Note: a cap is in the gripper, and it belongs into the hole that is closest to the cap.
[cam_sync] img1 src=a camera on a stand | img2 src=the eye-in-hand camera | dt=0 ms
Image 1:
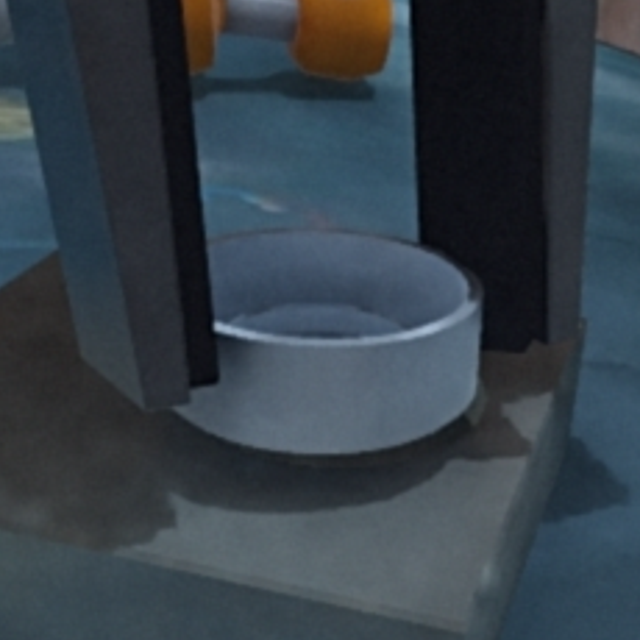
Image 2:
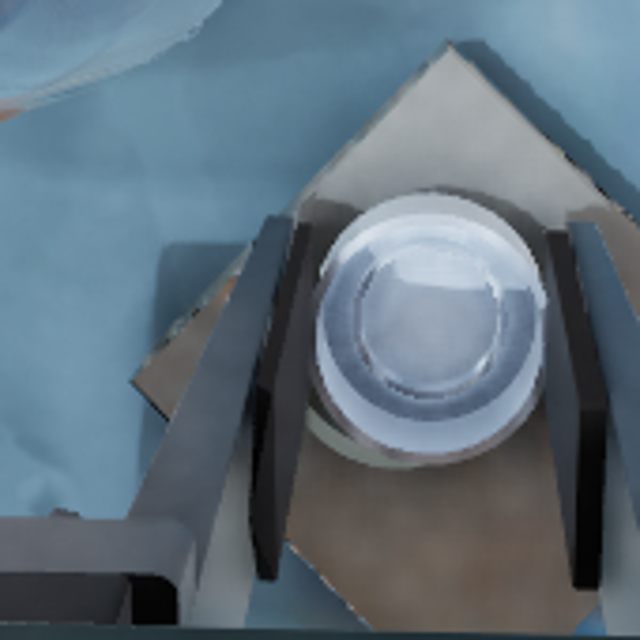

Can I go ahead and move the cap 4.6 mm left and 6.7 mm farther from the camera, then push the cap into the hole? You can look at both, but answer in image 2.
No. Swing the cap's tail end 4° closer to the camera, pivoting on its leading end. Then make that move, and slide it straight in.
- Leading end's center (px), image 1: x=320, y=383
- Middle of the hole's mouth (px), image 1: x=334, y=385
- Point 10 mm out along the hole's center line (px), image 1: x=337, y=307
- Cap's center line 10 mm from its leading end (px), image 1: x=321, y=298
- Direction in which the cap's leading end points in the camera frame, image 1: [-0.09, 0.88, 0.47]
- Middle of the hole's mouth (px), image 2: x=397, y=344
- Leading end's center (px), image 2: x=429, y=308
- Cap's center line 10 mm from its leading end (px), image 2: x=429, y=333
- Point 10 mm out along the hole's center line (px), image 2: x=395, y=366
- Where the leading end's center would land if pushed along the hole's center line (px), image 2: x=429, y=300
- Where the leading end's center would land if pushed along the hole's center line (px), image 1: x=319, y=419

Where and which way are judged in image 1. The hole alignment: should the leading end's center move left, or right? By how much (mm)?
1.6 mm right

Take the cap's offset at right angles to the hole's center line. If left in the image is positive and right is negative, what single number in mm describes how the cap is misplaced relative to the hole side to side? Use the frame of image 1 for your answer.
+1.6 mm
